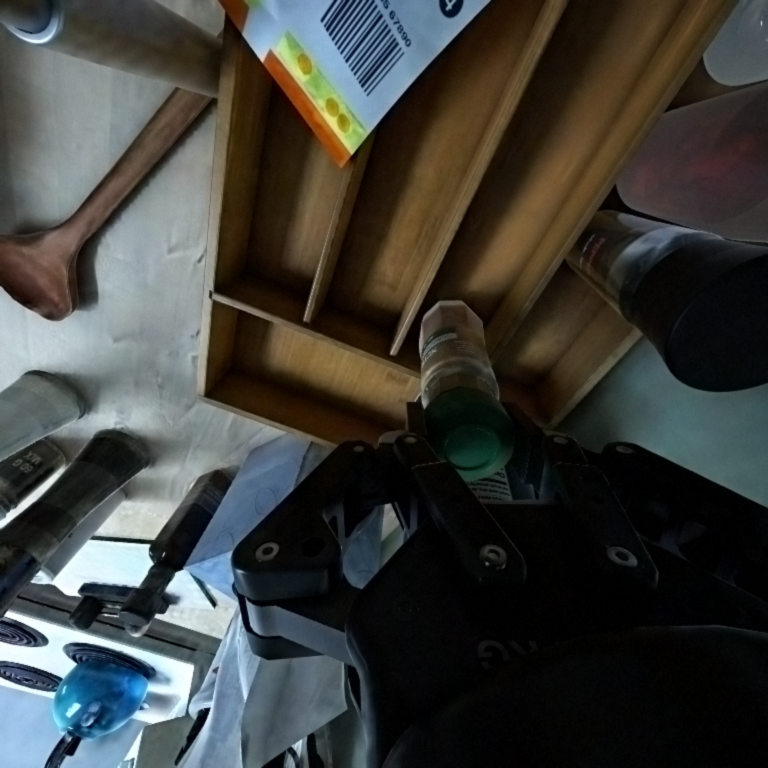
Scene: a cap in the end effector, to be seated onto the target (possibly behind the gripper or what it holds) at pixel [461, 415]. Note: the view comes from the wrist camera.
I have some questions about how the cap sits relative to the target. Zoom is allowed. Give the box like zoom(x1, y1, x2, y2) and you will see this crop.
zoom(390, 330, 550, 490)
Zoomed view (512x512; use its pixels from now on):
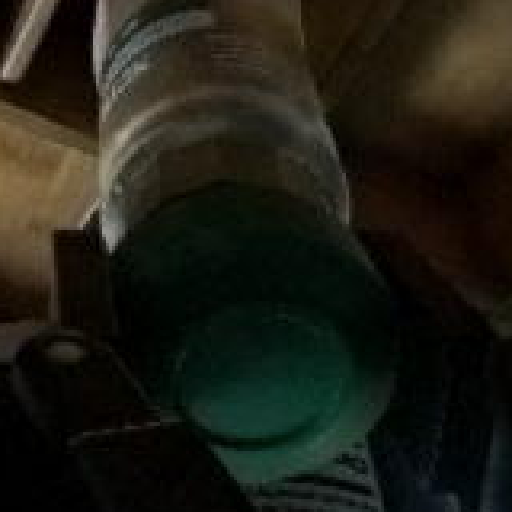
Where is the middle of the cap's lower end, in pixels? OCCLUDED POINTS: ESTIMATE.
(231, 306)
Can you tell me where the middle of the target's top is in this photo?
(229, 273)
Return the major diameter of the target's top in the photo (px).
231
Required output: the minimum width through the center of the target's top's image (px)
175
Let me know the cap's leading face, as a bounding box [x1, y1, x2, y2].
[93, 184, 371, 416]
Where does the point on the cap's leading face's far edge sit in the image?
(247, 414)
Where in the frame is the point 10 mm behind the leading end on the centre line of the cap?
(243, 346)
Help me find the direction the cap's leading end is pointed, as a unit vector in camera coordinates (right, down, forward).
[0.03, -0.44, 0.90]
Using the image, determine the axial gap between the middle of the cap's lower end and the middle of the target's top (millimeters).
10.2
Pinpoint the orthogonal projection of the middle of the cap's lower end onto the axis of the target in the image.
(234, 316)
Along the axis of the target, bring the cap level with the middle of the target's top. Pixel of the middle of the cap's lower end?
(225, 264)
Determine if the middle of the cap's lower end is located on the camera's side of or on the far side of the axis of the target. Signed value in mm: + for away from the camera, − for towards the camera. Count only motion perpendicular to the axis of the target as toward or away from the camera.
-2.0
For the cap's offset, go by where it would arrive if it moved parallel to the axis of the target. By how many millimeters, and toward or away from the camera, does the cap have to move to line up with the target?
2.0 mm away from the camera.
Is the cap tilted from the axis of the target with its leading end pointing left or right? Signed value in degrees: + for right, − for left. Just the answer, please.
-6
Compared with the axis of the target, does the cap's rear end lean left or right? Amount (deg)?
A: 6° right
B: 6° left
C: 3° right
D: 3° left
A
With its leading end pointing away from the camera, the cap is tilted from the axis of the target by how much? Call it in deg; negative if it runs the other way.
+6
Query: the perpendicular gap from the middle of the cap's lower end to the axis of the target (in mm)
2.0
